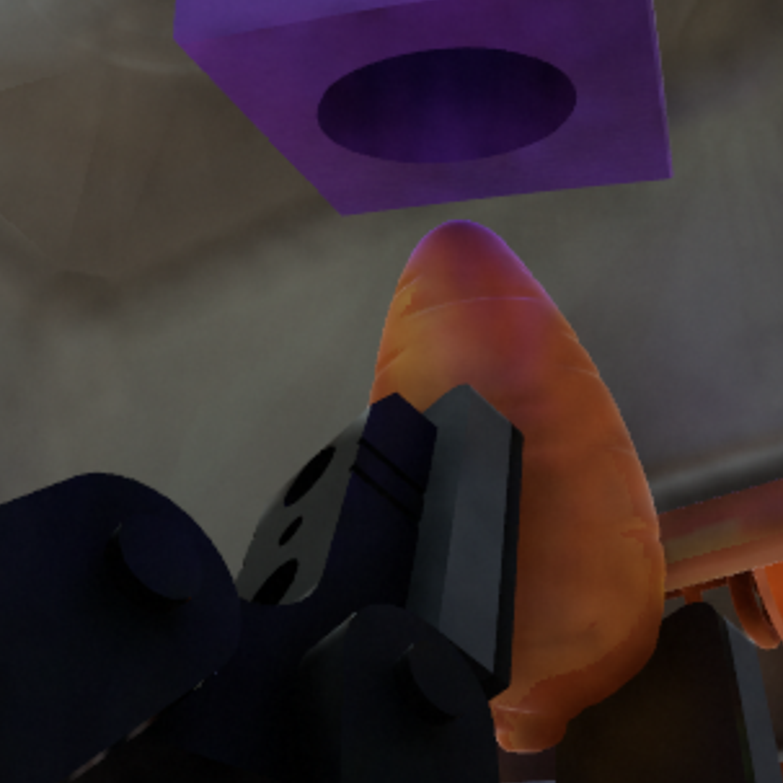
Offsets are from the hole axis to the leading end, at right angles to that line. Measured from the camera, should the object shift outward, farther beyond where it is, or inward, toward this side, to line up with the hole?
Inward
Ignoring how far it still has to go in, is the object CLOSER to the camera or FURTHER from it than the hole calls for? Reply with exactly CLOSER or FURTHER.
FURTHER
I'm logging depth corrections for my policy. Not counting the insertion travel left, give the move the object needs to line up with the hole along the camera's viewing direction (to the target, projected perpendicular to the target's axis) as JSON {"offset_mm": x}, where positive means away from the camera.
{"offset_mm": -17.6}
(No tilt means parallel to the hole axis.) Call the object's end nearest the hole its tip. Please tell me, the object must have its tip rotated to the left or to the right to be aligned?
To the right.
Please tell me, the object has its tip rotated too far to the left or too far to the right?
Too far to the left.
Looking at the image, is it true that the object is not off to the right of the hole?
No
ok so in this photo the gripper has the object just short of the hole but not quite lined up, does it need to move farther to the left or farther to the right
farther to the left
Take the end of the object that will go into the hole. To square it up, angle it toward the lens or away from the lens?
Toward the lens
